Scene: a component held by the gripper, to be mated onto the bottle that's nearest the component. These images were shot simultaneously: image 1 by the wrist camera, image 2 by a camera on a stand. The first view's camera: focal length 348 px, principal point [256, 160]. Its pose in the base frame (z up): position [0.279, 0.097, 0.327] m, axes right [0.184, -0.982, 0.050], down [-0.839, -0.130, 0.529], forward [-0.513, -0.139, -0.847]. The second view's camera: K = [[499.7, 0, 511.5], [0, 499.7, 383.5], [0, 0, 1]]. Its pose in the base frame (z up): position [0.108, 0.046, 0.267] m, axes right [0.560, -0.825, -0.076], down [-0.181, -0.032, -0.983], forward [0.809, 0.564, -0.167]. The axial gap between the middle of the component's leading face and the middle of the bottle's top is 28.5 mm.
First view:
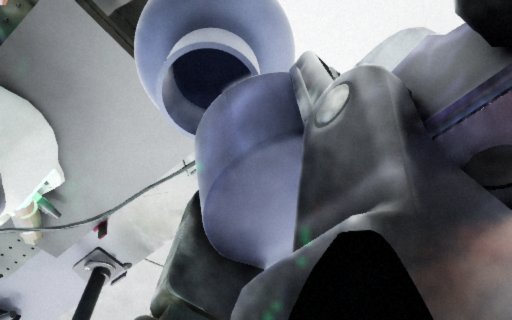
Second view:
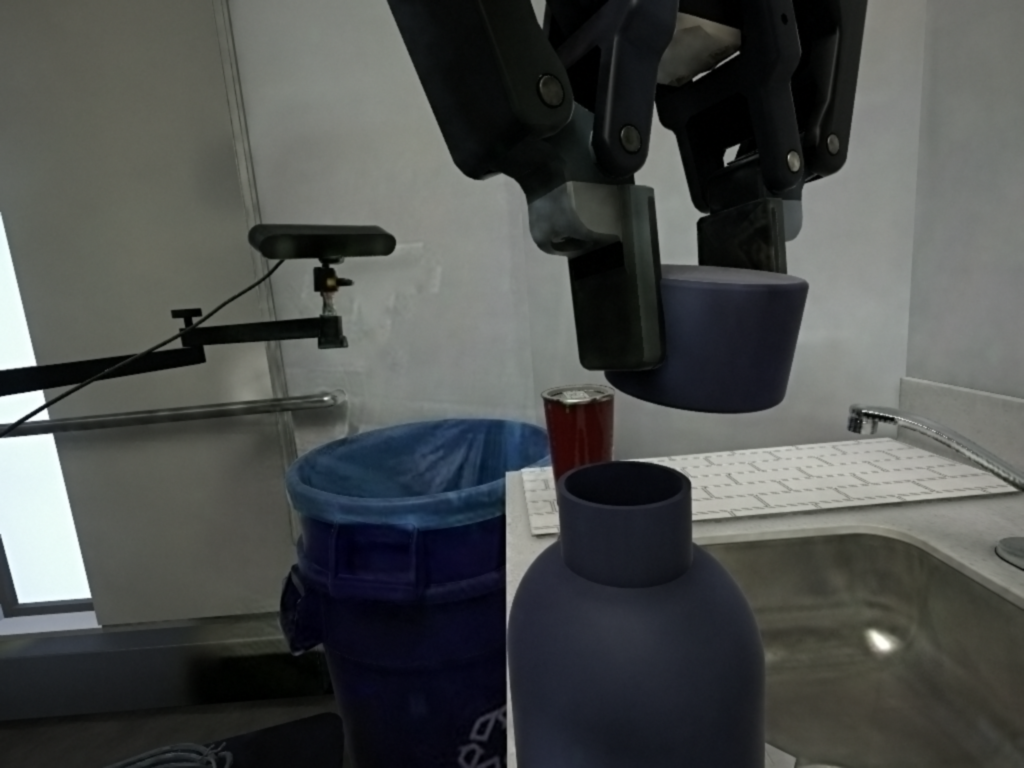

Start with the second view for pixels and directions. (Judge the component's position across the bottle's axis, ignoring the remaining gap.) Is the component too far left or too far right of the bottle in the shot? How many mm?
Right, 17.8 mm
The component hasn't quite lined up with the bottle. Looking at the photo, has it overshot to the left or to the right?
It has overshot to the right.
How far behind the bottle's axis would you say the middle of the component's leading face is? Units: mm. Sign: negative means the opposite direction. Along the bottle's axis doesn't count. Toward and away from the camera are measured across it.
-5.3
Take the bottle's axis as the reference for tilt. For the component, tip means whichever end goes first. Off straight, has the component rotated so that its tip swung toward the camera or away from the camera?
Away from the camera
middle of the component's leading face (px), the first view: [270, 142]
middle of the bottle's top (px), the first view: [210, 96]
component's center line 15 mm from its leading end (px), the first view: [285, 176]
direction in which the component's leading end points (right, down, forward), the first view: [-0.21, -0.60, 0.77]
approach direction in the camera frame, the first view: [-0.05, -0.53, 0.85]
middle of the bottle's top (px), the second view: [622, 482]
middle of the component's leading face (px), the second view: [689, 383]
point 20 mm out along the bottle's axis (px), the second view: [619, 412]
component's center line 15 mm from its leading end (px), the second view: [698, 324]
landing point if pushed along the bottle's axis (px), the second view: [691, 491]
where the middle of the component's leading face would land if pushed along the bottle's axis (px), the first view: [263, 102]
